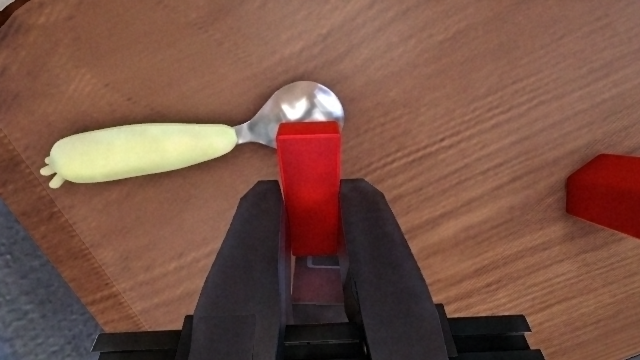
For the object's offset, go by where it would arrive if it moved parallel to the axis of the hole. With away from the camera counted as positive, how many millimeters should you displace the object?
0.8 mm
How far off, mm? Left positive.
8.5 mm
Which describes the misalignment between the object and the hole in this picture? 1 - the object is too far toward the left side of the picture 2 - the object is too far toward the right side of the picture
1
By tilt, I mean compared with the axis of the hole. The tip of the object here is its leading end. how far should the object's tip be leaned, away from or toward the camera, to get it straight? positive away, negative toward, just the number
-8°
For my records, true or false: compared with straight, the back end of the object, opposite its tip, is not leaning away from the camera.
True
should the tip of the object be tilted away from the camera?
no
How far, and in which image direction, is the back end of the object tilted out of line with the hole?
4° to the left
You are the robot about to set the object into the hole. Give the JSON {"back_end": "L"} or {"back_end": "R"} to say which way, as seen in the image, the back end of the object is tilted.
{"back_end": "L"}
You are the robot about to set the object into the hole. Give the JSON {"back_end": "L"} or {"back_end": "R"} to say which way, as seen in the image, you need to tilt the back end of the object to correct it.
{"back_end": "R"}
